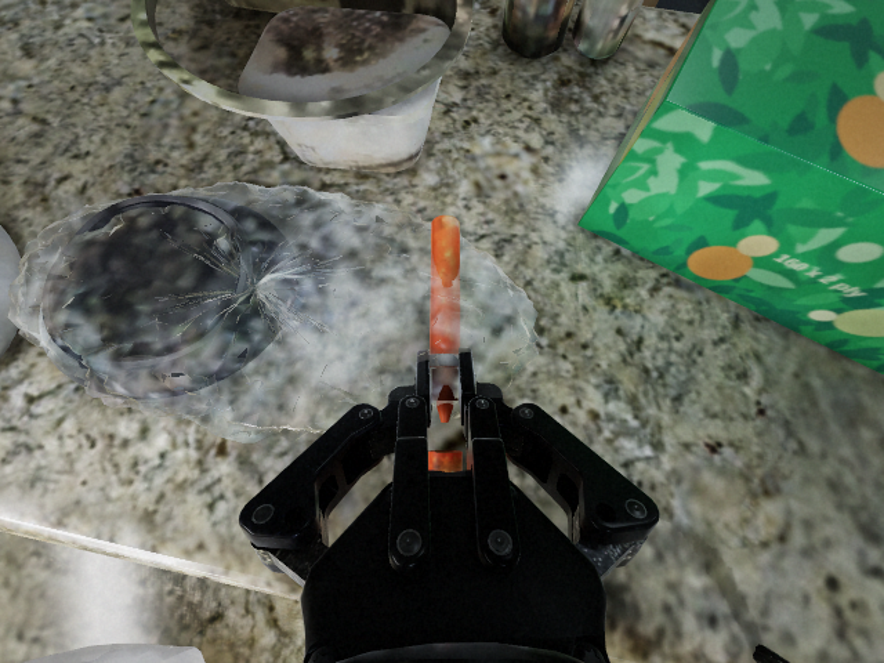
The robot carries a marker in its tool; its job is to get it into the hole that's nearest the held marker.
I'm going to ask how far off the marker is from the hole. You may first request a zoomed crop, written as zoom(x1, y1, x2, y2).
zoom(360, 330, 500, 470)
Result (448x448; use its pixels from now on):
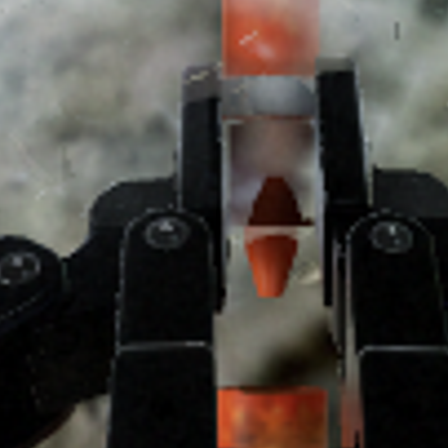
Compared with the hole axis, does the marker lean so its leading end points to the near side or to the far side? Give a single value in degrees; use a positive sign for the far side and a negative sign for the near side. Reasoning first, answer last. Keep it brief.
If it were straight, the marker would be seen about 90° from end-on
It's seen about 85° from end-on
Its back end leans 90 - 85 = 5° to the near side, so its leading end points to the far side
Answer: +5
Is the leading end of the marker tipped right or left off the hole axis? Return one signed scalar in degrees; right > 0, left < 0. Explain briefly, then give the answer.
Leading end at [271, 295]
30 mm back along its center line: [271, 114]
If it were straight, that would be at [272, 116]
The difference has a component of 1.2 px left
At about 5.8 px/mm, that's 1.2 / 5.8 = 0.2 mm
Its back end leans asin(0.2 / 30) = 0° that way
Answer: 0
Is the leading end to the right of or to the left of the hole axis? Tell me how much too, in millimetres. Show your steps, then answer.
Leading end at [271, 295], hole at [271, 389]
Gap along the axis ≈ 15.2 mm
Pushed straight in, it lands at [270, 393]
Its miss has a component of 1.3 px left
Scale that way ≈ 6.02 px/mm
Offset = 1.3 / 6.02 = 0.2 mm
Answer: 0.2 mm left
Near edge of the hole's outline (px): [271, 391]
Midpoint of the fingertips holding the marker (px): [271, 109]
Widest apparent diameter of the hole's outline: 63 px
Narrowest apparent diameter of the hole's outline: 5 px
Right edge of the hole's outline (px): [303, 389]
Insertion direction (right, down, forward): [-0.01, 0.96, -0.27]
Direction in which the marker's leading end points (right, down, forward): [0.00, 0.98, -0.18]
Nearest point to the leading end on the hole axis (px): [272, 296]
